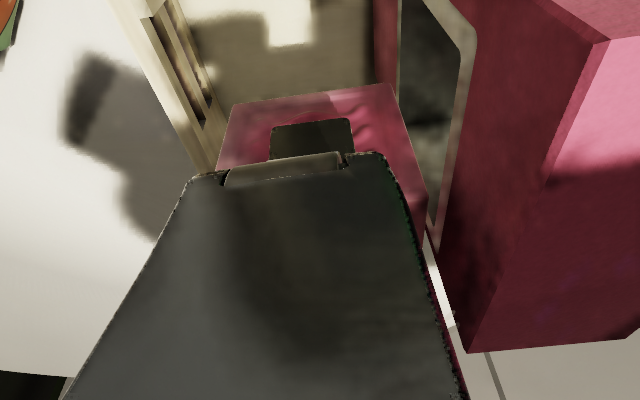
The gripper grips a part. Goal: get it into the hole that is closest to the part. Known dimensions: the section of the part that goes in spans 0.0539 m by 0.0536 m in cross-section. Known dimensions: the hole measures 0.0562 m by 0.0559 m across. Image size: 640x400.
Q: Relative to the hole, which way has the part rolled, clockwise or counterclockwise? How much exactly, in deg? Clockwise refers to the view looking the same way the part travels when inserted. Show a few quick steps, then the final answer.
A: Across its leading end, its midline runs from (391, 144) to (424, 261)
Matched to the hole, that would run from (391, 144) to (424, 261)
So it's rolled about 0°
Answer: 0 degrees

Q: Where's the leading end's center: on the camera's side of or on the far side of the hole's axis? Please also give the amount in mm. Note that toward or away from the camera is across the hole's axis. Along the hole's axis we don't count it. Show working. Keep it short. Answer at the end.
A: Leading end at (405, 193), hole at (418, 102)
Gap along the axis ≈ 6.2 mm
Pushed straight in, it lands at (424, 191)
Its miss has a component of 3.4 px away from the camera
Scale that way ≈ 0.73 px/mm
Offset = 3.4 / 0.73 = 4.7 mm
Answer: far side, 4.7 mm

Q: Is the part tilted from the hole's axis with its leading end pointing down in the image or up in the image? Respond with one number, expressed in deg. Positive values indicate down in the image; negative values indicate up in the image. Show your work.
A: Leading end at (405, 193)
10 mm back along its center line: (375, 197)
If it were straight, that would be at (375, 197)
The difference has a component of 0.4 px up in the image
At about 2.97 px/mm, that's 0.4 / 2.97 = 0.1 mm
Its tail end leans asin(0.1 / 10) = 1° that way, so its leading end points down in the image
Answer: 1

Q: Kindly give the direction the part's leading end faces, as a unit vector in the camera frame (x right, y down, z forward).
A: [0.99, -0.11, -0.08]

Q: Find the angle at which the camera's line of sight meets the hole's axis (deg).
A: 77 degrees
